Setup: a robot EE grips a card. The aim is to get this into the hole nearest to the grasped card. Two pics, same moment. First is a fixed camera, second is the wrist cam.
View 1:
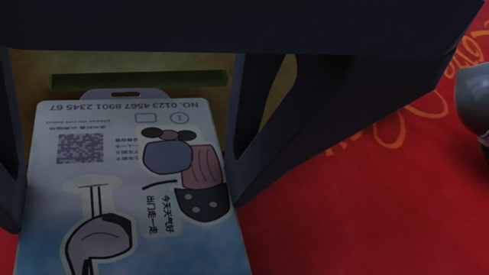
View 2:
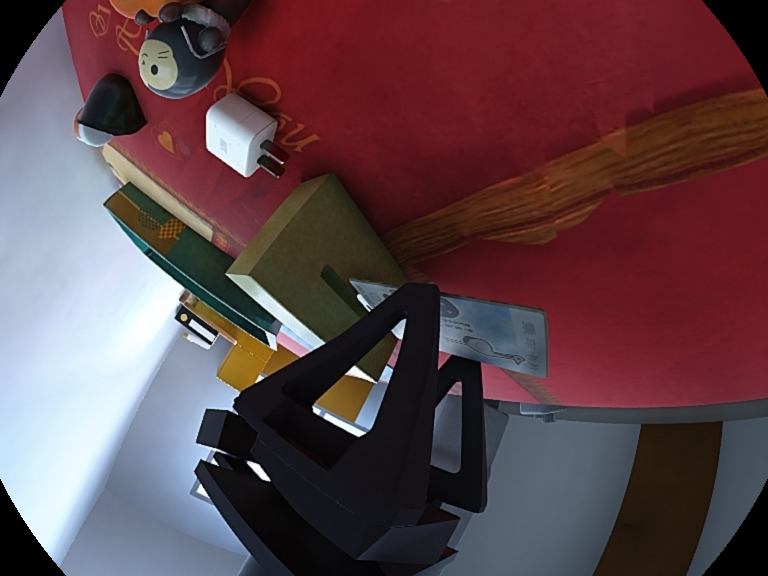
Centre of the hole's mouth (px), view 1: (142, 80)
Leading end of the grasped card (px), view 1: (125, 88)
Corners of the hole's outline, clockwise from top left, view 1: (46, 74), (230, 69), (227, 86), (49, 92)
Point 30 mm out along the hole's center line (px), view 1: (150, 141)
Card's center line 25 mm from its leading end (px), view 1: (128, 136)
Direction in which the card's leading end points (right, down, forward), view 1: [-0.20, -0.66, 0.72]
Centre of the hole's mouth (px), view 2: (357, 306)
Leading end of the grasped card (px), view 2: (367, 308)
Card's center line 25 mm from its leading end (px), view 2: (403, 317)
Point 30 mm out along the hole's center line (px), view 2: (403, 312)
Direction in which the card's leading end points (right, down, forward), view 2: [-0.74, -0.13, 0.66]
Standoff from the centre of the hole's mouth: 1.1 mm
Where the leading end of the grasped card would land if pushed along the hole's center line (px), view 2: (365, 308)
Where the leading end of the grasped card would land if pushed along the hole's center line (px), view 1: (124, 86)
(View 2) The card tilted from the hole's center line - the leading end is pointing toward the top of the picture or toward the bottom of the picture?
Up
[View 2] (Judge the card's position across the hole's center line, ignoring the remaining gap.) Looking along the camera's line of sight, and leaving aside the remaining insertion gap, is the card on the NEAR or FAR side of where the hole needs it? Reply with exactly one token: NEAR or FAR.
FAR
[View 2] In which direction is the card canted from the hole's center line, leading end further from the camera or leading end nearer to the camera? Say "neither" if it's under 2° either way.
neither
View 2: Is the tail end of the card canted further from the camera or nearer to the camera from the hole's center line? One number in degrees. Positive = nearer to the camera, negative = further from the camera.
0.9
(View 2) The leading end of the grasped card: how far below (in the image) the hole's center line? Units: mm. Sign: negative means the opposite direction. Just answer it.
0.6
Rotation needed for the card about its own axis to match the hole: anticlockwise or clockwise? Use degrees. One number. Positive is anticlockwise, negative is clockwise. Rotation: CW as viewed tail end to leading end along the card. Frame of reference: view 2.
0.7
